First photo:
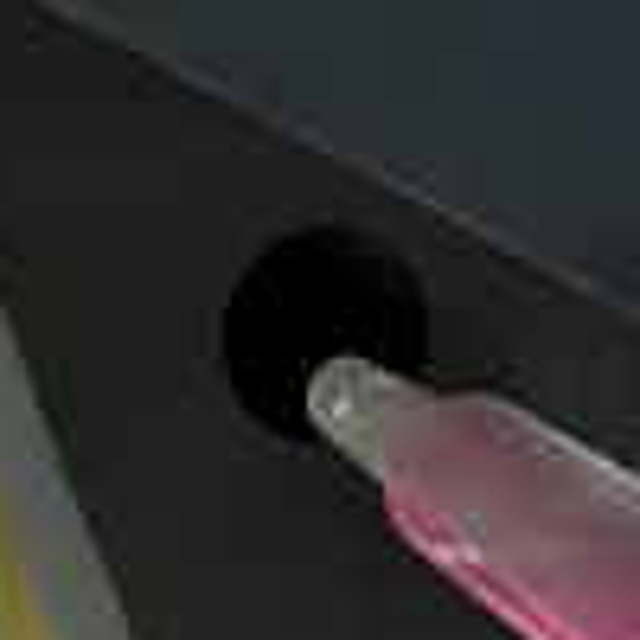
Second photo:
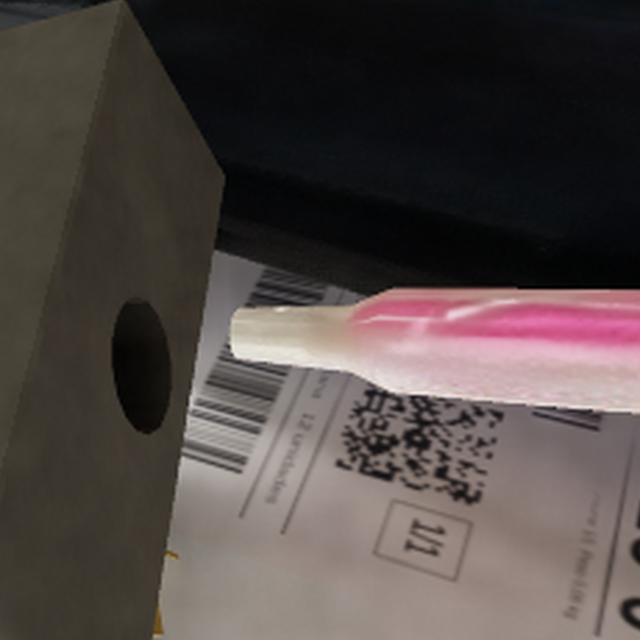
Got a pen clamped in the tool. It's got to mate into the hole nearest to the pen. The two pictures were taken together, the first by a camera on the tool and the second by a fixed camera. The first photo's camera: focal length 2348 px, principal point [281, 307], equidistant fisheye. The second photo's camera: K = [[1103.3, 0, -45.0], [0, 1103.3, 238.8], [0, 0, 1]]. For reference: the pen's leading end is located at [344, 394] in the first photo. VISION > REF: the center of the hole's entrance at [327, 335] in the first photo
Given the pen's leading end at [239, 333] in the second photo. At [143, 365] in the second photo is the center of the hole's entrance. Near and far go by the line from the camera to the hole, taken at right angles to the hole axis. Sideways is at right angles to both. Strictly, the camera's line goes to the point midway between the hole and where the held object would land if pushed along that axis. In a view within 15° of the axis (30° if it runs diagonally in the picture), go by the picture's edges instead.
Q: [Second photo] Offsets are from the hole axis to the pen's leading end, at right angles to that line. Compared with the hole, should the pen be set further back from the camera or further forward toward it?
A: Further back

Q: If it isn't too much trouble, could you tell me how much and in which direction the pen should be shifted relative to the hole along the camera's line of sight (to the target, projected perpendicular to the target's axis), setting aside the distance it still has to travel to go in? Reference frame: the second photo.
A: 3.2 mm away from the camera

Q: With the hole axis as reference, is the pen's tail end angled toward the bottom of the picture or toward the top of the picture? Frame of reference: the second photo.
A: Down
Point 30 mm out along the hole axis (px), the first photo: [523, 433]
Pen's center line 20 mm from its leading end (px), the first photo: [502, 503]
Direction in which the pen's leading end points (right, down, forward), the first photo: [-0.42, -0.27, 0.87]
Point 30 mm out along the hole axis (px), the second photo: [427, 345]
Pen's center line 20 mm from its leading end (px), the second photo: [446, 342]
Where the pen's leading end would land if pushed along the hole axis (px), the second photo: [128, 342]
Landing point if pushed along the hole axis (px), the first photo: [273, 355]

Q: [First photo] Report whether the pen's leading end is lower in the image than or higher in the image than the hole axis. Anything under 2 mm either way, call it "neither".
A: Lower
